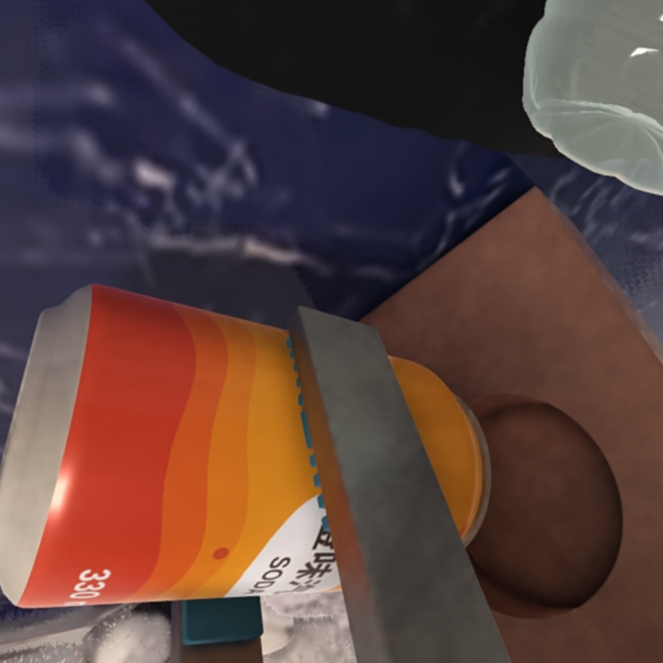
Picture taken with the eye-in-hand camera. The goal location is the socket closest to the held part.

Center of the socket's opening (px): (503, 497)
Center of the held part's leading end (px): (422, 469)
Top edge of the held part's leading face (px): (422, 386)
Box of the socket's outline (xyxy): [416, 393, 622, 618]
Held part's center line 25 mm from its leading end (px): (360, 463)
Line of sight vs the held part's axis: 46 degrees
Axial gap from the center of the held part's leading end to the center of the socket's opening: 21.9 mm
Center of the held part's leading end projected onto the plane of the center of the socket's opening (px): (458, 472)
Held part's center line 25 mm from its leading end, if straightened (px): (371, 465)
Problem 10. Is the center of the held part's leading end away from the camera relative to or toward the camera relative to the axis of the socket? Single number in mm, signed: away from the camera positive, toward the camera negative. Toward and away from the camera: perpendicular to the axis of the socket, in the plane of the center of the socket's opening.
15.8
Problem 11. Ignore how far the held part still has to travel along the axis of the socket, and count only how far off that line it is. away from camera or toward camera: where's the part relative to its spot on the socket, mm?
away from camera, 15.8 mm
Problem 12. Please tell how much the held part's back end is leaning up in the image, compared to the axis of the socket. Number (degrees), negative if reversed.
1
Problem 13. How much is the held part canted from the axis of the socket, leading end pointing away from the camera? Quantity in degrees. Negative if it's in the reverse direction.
-11
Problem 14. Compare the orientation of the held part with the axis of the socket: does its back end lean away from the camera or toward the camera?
Away
